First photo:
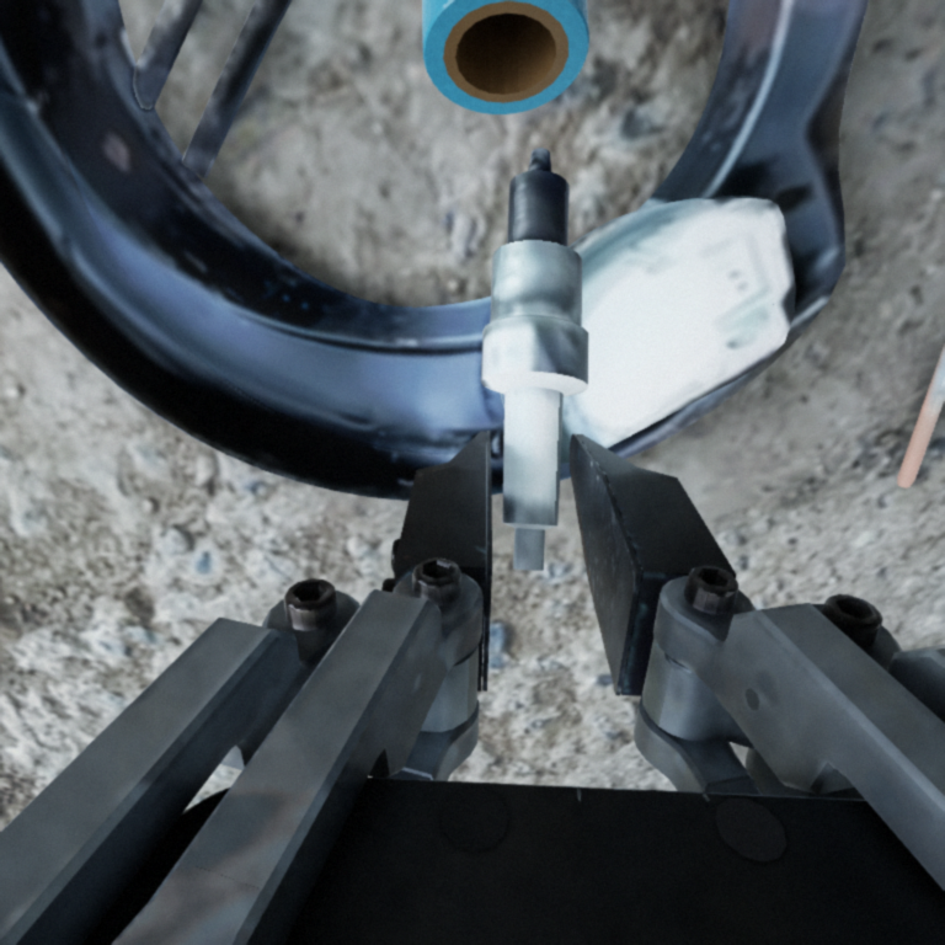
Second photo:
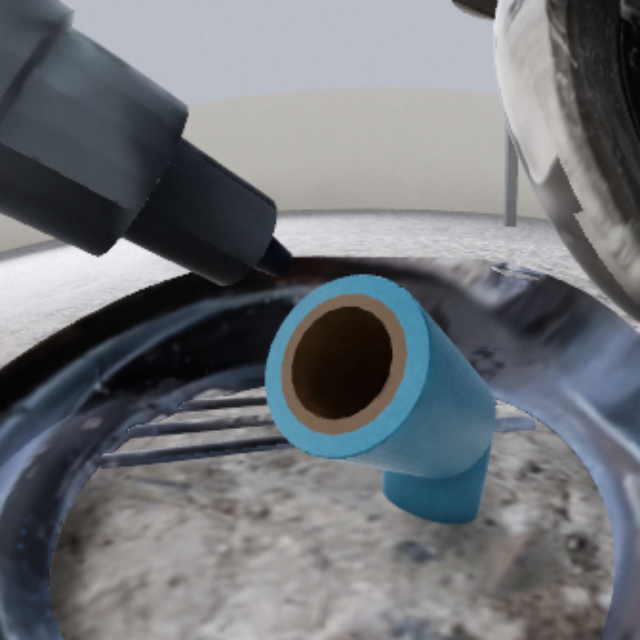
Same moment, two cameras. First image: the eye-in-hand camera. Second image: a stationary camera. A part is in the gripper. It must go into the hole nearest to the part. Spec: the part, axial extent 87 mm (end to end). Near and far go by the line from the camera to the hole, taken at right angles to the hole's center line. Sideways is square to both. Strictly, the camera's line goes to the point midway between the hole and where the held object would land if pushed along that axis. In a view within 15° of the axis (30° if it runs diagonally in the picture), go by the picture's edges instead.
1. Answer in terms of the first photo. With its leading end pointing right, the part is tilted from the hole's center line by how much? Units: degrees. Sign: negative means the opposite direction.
4
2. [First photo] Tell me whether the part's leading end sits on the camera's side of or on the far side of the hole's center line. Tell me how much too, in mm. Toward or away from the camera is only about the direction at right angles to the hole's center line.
6 mm to the camera's side
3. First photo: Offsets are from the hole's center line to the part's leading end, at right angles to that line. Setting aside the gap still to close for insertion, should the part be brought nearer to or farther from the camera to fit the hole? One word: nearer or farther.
farther
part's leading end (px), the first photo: [540, 153]
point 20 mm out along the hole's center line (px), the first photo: [508, 138]
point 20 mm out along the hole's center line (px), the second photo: [272, 323]
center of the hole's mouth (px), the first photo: [505, 57]
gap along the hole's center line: 28 mm
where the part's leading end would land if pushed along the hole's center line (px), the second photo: [376, 335]
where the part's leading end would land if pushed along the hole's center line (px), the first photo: [535, 31]
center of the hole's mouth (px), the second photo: [338, 361]
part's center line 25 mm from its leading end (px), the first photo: [537, 268]
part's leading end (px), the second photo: [282, 263]
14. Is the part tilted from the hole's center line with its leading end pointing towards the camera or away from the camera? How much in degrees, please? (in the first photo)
1 degree towards
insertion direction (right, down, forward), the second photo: [0.50, 0.25, 0.83]
